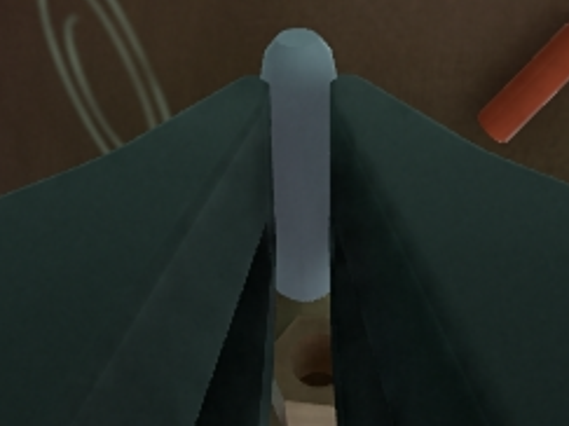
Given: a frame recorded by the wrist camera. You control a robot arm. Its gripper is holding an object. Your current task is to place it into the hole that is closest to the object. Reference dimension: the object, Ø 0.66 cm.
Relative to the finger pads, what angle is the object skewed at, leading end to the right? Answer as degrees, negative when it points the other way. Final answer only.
0.6
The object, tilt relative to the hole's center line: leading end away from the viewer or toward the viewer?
Toward
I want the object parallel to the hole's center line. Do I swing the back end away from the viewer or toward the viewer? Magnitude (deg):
23.3 degrees toward
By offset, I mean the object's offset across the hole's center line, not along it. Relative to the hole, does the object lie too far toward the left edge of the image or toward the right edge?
It lies too far toward the left edge.
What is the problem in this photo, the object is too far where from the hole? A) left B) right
A
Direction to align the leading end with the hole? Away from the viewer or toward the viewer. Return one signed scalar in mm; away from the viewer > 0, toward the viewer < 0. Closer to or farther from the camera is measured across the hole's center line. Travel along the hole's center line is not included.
0.3
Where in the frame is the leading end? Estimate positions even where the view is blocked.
[304, 282]
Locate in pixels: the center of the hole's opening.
[318, 360]
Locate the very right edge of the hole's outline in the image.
[347, 359]
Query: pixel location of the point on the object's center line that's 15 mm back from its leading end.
[301, 163]
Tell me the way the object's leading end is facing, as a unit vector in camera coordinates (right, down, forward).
[0.04, 0.88, 0.47]
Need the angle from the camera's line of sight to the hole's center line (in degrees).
18.7
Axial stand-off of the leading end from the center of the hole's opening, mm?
26.1 mm
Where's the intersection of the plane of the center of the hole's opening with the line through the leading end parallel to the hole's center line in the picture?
[306, 362]
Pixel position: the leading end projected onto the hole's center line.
[319, 279]
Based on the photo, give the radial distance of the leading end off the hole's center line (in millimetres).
1.6
